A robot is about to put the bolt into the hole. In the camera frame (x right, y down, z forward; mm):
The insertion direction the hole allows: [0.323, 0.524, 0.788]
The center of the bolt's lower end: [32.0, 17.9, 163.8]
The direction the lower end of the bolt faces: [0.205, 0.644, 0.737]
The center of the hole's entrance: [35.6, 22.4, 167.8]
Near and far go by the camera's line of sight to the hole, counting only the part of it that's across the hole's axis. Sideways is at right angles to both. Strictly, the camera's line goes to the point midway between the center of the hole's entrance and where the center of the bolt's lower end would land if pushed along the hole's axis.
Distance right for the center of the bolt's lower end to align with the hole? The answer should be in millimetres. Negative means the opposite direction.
1.2
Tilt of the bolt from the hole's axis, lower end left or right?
left
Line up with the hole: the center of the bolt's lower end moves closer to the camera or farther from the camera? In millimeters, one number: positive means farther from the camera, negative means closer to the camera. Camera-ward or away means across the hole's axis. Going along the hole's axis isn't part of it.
-1.8
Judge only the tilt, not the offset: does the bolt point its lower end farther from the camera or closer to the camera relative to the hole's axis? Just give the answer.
closer
